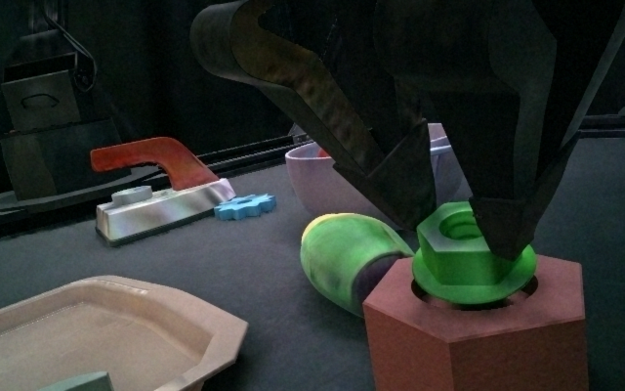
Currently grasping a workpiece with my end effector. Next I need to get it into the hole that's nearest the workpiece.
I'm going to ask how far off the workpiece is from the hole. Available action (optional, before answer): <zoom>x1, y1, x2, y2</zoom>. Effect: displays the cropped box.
<zoom>380, 140, 600, 360</zoom>
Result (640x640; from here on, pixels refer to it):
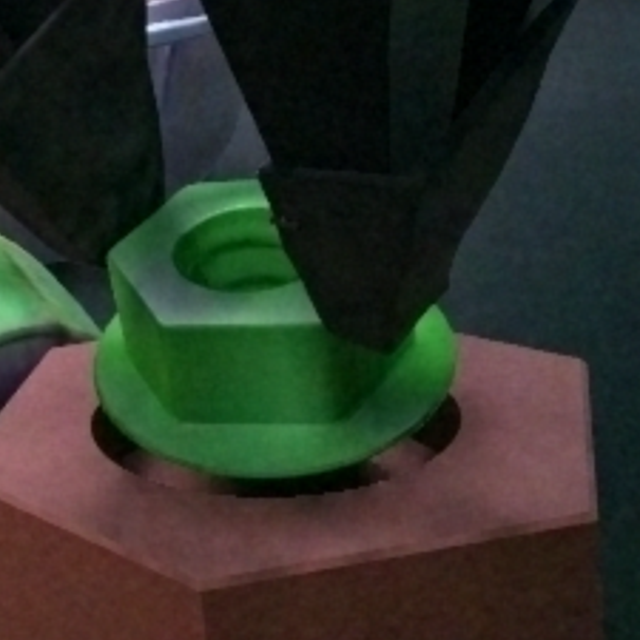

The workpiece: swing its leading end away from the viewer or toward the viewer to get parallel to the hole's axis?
Toward

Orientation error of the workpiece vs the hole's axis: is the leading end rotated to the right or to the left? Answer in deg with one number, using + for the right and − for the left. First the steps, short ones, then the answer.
Leading end at (267, 358)
10 mm back along its center line: (253, 275)
If it were straight, that would be at (256, 260)
The difference has a component of 4.6 px to the left
At about 11.16 px/mm, that's 4.6 / 11.16 = 0.4 mm
Its upper end leans asin(0.4 / 10) = 2° that way, so its leading end points to the right
Answer: 2

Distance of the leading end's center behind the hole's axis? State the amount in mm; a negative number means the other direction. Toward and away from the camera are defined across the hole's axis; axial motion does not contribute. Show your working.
Leading end at (267, 358), hole at (267, 414)
Gap along the axis ≈ 5.8 mm
Pushed straight in, it lands at (272, 414)
Its miss has a component of 0.8 px toward the viewer
Scale that way ≈ 4.32 px/mm
Offset = 0.8 / 4.32 = 0.2 mm
Answer: -0.2

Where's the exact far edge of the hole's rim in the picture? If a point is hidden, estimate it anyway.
(261, 348)

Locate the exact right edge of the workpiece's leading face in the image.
(454, 343)

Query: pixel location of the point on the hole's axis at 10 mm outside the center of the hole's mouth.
(257, 317)

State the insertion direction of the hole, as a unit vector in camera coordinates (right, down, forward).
[0.17, 0.96, 0.21]

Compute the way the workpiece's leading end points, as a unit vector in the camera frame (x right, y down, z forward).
[0.28, 0.84, 0.46]

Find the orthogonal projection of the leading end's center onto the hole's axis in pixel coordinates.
(262, 358)

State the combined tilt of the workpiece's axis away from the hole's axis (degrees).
17°
